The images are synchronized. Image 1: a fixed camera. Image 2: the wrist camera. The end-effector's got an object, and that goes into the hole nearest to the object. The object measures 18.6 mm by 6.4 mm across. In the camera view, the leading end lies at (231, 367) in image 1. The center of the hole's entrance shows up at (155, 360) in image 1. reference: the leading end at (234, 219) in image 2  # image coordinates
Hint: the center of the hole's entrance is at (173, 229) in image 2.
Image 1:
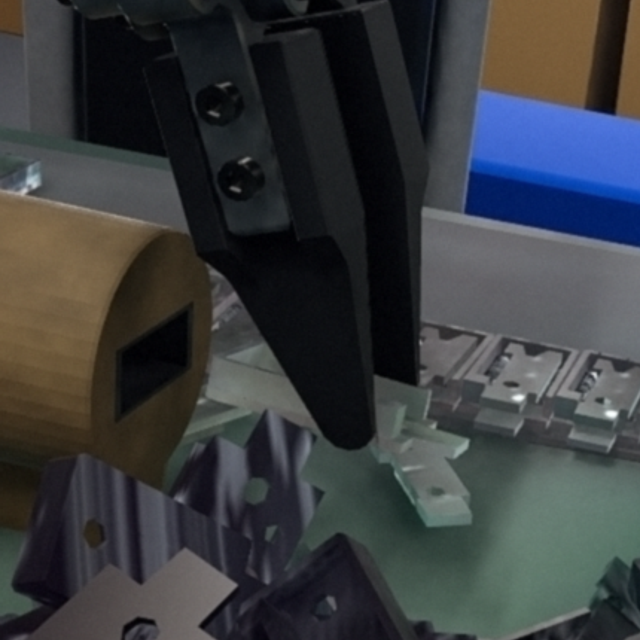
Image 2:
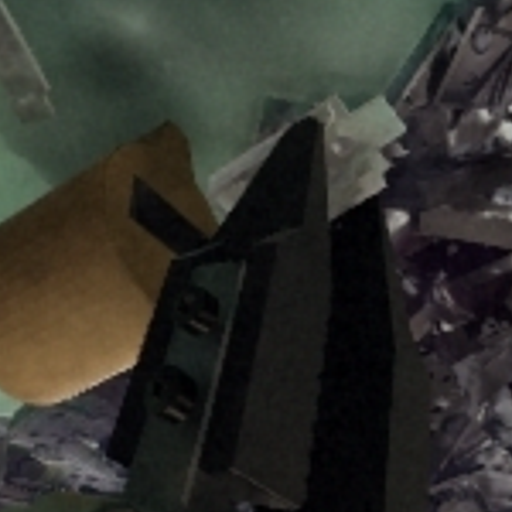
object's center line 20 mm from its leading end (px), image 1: (354, 402)
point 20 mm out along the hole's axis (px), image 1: (277, 387)
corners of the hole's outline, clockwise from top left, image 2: (140, 181), (206, 238), (206, 276), (134, 218)
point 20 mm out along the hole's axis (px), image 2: (250, 185)
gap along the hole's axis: 13.6 mm
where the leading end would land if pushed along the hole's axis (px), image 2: (181, 247)
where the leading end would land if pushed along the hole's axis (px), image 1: (147, 348)
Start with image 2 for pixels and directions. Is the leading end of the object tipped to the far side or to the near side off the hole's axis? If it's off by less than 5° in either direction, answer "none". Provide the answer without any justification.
none
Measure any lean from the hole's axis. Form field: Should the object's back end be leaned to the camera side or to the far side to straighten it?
The back end should be leaned 3° to the camera side.
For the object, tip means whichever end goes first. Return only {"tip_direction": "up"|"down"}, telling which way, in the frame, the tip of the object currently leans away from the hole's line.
{"tip_direction": "down"}
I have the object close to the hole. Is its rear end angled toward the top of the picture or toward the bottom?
Top
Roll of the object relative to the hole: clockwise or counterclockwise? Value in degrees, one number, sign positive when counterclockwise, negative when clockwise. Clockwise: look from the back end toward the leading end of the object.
-11
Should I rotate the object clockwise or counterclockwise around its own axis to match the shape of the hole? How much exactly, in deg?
11° counterclockwise
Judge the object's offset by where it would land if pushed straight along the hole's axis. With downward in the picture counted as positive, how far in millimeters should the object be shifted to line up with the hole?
-4.2 mm
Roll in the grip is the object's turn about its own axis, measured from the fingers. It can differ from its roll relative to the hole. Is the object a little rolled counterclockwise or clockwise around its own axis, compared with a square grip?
clockwise
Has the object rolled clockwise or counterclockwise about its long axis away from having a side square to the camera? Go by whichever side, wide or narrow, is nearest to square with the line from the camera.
counterclockwise
